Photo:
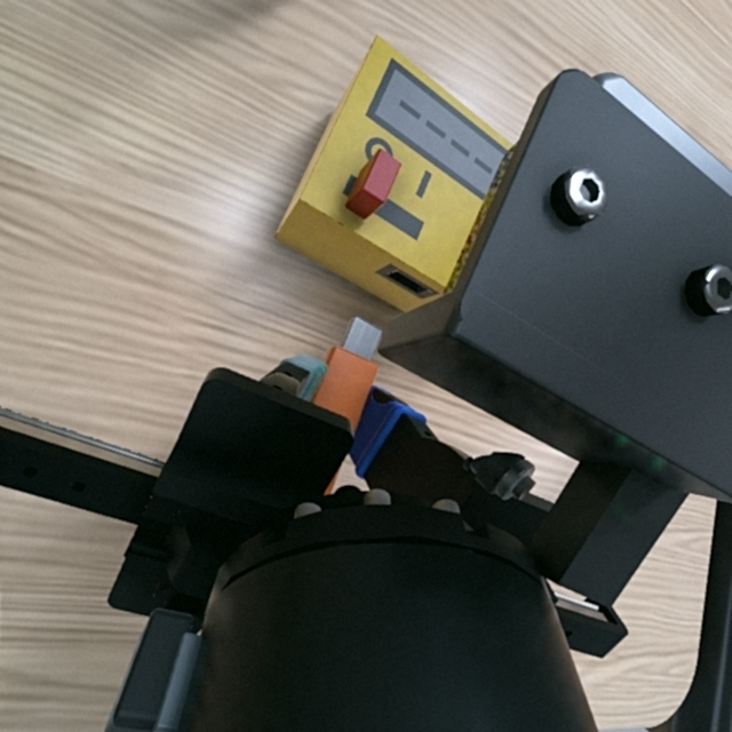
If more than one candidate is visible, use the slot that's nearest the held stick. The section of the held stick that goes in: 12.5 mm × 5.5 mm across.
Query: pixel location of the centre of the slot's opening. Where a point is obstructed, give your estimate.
(406, 282)
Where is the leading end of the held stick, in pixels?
(367, 322)
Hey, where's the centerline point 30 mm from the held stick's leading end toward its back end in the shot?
(339, 394)
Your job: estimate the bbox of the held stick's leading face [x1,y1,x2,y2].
[351, 314, 383, 330]
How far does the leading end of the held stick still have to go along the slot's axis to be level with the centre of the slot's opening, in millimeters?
22 mm
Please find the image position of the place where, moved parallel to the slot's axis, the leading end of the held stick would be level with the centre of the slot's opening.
(387, 273)
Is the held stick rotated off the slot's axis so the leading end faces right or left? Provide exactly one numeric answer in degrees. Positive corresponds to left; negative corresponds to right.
1
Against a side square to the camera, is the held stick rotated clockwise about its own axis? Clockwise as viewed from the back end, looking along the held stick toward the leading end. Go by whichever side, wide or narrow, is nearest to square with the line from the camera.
yes
